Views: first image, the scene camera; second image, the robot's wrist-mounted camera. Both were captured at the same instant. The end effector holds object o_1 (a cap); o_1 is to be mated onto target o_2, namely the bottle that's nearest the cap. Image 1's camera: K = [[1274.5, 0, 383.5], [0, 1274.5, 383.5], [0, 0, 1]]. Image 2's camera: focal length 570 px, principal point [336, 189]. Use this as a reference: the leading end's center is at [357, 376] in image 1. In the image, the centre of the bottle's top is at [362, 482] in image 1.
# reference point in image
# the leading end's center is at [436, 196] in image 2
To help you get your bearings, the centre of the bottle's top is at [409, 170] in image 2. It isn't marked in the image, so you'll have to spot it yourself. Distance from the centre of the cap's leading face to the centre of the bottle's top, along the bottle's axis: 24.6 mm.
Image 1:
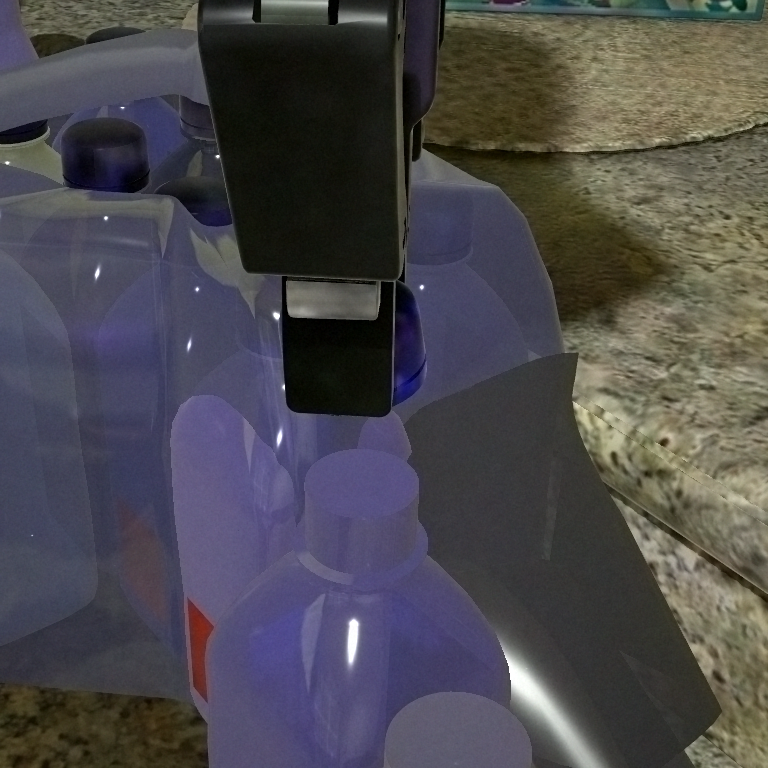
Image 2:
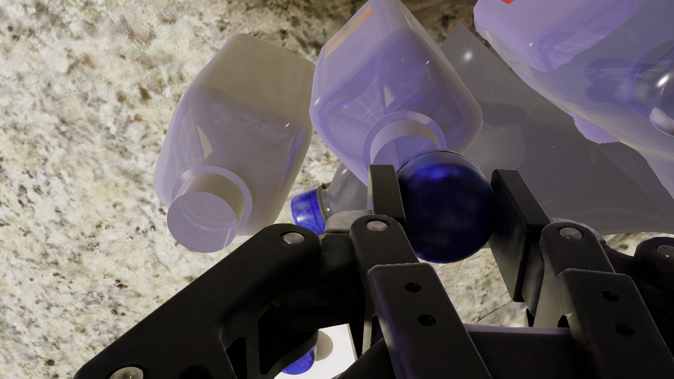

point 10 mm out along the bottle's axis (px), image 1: [363, 445]
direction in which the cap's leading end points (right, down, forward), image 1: [0.11, 0.83, 0.54]
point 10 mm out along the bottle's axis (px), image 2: [412, 182]
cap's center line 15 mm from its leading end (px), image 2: [443, 213]
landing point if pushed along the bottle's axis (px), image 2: [425, 164]
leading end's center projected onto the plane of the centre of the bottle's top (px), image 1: [354, 467]
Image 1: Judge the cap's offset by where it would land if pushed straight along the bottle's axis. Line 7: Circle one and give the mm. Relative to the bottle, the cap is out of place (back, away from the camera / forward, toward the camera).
Back, away from the camera, 5.6 mm
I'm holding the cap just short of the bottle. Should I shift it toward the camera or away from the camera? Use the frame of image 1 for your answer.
I should shift it toward the camera.
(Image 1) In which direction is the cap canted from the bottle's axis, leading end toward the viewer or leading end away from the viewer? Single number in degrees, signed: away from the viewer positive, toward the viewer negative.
1
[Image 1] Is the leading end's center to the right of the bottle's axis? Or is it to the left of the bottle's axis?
left
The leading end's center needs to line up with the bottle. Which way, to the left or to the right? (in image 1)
right
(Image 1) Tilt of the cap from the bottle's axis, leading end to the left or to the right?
right
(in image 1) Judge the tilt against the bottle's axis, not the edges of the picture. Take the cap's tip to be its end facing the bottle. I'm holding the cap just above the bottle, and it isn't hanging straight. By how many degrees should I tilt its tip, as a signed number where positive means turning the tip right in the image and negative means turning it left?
-8°
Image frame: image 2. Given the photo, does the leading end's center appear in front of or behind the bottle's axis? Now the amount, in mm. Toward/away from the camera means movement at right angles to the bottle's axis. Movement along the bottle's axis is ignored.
in front, 0.3 mm
